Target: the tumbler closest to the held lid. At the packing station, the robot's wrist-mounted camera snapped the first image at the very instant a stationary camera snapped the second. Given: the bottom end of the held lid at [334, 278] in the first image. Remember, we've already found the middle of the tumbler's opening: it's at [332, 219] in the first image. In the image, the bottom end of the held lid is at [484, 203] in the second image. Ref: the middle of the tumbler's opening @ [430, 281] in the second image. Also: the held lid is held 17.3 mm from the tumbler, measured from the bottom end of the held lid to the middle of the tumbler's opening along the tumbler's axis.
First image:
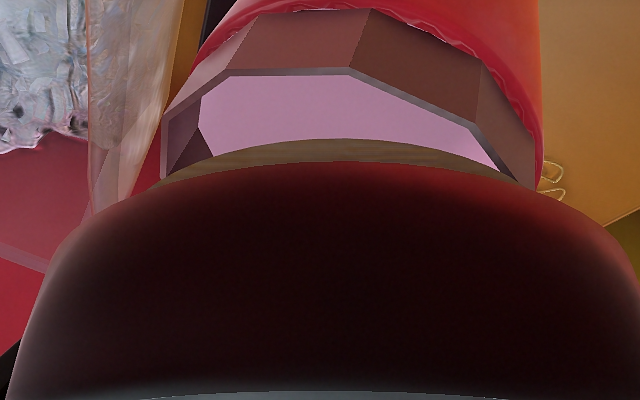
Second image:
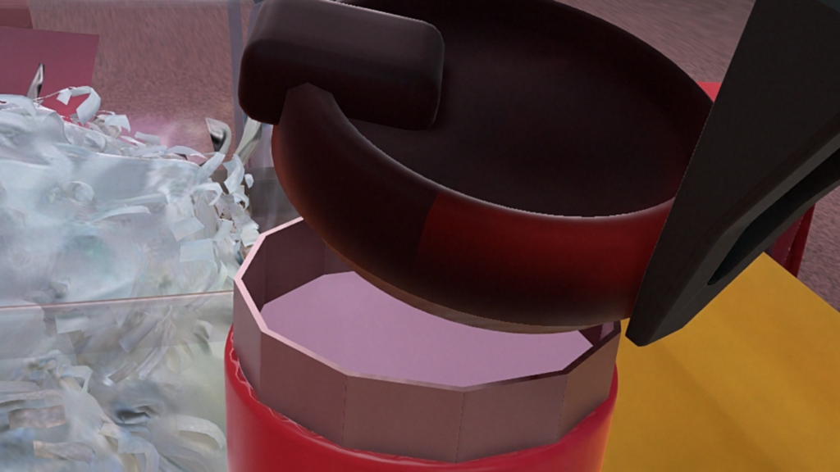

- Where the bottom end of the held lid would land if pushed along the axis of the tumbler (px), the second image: [475, 280]
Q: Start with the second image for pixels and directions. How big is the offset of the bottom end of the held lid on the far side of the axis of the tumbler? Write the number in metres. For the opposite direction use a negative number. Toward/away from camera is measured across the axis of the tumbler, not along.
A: 0.0024
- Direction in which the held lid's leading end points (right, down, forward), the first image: [0.02, -0.83, 0.56]
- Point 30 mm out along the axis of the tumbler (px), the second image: [445, 142]
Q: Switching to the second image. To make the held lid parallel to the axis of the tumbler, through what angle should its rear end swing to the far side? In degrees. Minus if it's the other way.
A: 12.1
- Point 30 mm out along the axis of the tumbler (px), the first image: [289, 358]
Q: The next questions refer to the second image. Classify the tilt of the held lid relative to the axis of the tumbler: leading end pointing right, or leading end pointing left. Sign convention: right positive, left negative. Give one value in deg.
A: -7.7
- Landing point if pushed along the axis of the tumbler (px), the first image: [355, 201]
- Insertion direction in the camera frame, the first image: [0.26, -0.77, 0.58]
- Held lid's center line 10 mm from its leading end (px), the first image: [334, 335]
